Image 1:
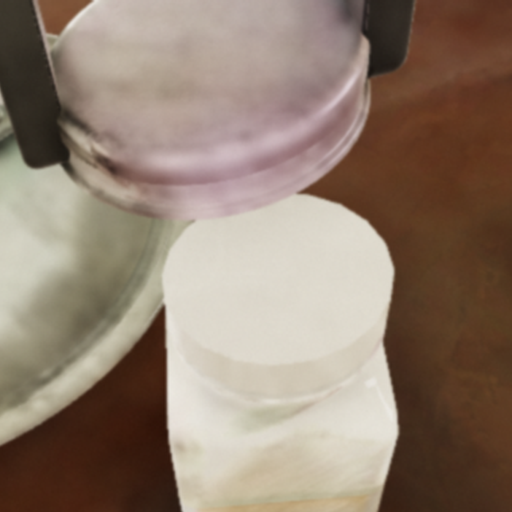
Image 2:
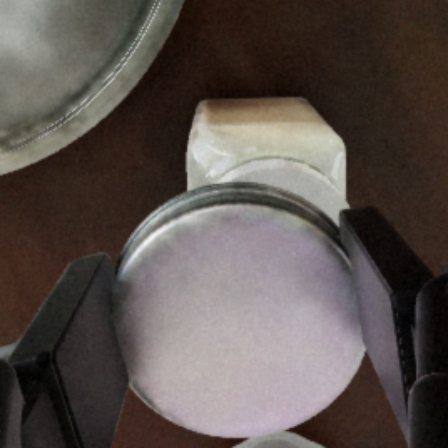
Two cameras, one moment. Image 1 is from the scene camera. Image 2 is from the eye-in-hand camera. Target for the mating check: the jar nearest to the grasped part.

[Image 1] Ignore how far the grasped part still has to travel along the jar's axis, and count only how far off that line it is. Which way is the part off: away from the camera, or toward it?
away
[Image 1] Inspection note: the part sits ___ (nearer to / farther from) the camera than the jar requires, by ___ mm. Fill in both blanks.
Farther from, 3.1 mm
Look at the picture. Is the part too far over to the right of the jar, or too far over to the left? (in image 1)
left
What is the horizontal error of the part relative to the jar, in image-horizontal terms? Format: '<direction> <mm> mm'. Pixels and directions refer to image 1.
left 9.9 mm
